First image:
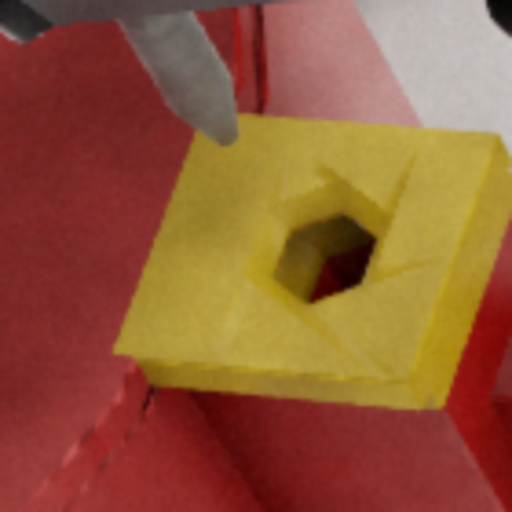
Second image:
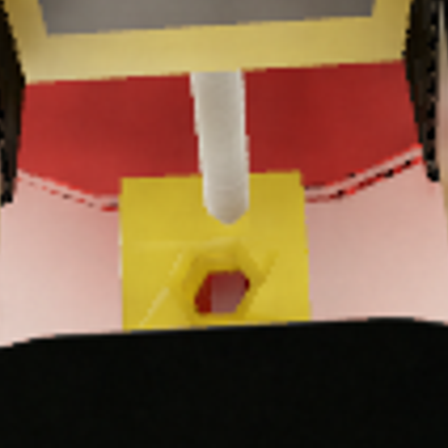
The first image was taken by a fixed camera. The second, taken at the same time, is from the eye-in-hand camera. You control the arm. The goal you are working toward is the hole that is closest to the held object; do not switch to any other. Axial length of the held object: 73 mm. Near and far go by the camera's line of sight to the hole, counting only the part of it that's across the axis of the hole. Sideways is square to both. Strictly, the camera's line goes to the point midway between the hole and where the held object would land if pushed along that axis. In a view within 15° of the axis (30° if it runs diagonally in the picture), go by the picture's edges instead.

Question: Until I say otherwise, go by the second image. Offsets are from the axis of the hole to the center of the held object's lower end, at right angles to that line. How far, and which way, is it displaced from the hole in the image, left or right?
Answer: 1.8 mm right
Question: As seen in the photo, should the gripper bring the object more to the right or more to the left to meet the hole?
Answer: It should bring it more to the left.
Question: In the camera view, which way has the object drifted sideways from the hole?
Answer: To the right
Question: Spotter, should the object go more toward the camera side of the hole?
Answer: Yes
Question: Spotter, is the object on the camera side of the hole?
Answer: No
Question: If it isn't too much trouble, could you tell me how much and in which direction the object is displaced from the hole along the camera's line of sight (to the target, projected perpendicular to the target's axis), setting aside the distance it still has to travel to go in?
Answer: 3.2 mm away from the camera
